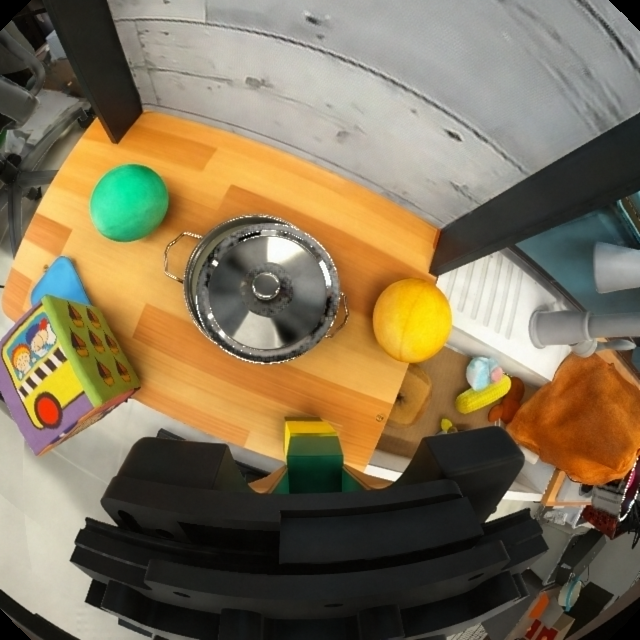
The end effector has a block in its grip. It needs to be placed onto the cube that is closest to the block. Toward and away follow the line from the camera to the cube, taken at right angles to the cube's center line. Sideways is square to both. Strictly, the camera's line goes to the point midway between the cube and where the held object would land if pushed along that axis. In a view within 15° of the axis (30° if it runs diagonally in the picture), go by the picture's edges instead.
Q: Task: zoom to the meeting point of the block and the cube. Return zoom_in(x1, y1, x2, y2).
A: zoom_in(260, 410, 360, 510)
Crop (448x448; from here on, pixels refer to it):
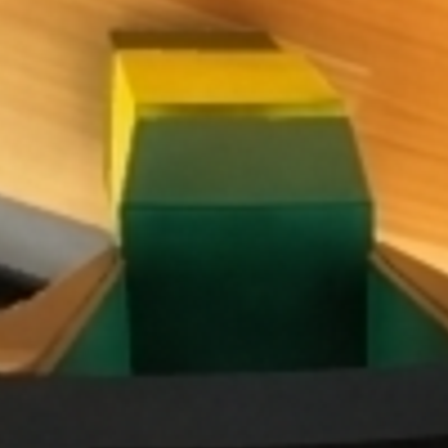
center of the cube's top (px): (237, 202)
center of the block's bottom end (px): (242, 212)
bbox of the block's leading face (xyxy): [132, 113, 352, 303]
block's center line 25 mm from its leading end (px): (246, 299)
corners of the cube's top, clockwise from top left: (133, 101), (348, 101), (334, 292), (126, 297)
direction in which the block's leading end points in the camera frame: [-0.04, 0.02, 1.00]
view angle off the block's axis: 25 degrees
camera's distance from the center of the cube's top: 19.0 cm
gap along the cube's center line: 4.3 mm
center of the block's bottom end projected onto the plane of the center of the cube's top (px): (237, 201)
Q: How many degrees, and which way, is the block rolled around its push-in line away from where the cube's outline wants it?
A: 3° counterclockwise.
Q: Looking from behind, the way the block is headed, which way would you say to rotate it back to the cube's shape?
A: Clockwise.
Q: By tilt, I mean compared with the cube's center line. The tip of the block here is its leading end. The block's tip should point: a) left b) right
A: a
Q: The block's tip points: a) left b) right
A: b
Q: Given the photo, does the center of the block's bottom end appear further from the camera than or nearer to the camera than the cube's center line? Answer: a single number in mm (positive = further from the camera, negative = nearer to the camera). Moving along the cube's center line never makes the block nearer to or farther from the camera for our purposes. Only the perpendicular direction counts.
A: -0.1
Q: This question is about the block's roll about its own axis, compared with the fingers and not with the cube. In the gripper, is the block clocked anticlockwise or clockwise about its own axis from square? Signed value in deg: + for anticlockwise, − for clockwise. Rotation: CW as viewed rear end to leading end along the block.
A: -1
